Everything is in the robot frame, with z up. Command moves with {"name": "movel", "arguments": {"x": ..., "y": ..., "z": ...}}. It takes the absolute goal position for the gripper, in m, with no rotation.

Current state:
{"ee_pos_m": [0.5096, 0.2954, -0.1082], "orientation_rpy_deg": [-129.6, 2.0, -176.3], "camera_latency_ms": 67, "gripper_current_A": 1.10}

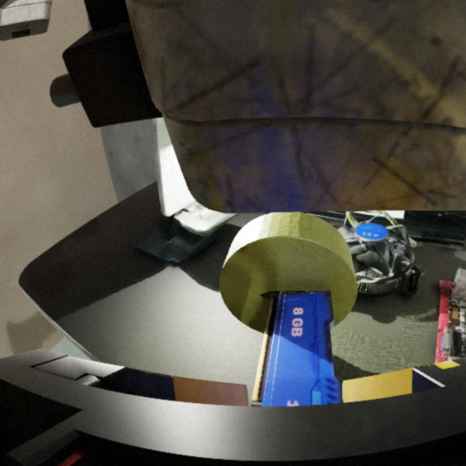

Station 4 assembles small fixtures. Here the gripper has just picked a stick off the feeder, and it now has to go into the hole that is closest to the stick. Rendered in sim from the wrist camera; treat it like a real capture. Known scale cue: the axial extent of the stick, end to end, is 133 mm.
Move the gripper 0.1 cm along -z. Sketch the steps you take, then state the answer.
Now at [0.5096, 0.2954, -0.1082]
Move by [0.0000, 0.0000, -0.0010]
x: 0.5096 + 0.0000 = 0.5096
y: 0.2954 + 0.0000 = 0.2954
z: -0.1082 - 0.0010 = -0.1092
So: {"name": "movel", "arguments": {"x": 0.5096, "y": 0.2954, "z": -0.1092}}
